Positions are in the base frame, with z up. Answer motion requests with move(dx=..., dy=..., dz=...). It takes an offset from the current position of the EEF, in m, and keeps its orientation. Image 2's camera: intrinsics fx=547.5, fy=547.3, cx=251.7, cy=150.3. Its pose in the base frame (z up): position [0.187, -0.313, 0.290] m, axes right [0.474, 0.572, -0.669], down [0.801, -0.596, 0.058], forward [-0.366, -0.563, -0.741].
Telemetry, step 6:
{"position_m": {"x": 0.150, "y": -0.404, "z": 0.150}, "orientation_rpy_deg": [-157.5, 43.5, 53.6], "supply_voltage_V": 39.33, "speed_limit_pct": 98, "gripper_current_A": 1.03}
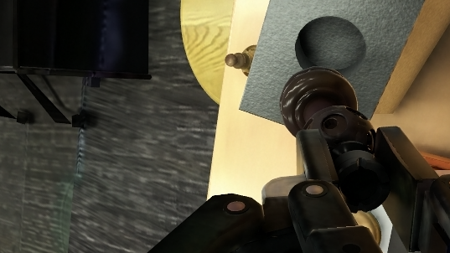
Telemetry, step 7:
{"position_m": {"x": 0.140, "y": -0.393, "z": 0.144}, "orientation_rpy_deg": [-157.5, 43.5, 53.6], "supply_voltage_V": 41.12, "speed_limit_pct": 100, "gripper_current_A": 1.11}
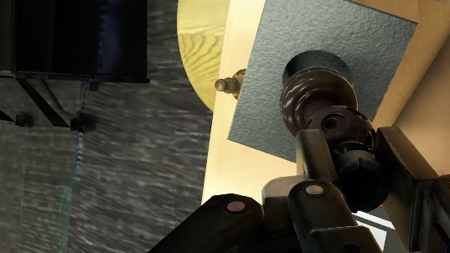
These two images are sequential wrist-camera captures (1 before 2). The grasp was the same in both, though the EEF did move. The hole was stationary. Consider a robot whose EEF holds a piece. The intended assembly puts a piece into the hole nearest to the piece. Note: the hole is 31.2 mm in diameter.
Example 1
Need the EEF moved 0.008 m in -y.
move(dx=0.000, dy=-0.008, dz=0.000)
